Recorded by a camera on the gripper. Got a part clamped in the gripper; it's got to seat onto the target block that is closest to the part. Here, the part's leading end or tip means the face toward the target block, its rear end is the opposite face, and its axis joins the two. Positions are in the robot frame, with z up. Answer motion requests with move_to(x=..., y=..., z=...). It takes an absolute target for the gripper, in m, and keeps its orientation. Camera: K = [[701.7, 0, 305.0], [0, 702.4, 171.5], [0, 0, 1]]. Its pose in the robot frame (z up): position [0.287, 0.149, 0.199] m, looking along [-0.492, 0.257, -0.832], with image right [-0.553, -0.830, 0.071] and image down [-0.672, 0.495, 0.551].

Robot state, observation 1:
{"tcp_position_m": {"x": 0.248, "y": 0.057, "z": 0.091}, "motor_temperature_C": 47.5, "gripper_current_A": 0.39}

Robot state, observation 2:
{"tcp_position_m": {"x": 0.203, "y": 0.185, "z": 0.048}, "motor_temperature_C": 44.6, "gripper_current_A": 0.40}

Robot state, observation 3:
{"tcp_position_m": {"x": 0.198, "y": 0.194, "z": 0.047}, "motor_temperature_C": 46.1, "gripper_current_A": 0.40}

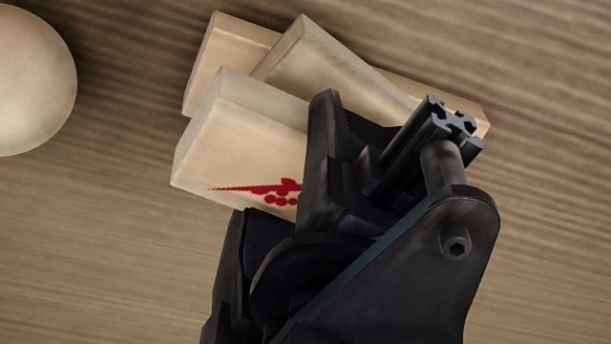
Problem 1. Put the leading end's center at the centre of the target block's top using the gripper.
move_to(x=0.188, y=0.183, z=0.034)
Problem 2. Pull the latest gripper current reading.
0.40 A
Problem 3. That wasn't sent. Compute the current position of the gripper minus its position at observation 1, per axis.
{"x": -0.050, "y": 0.137, "z": -0.044}
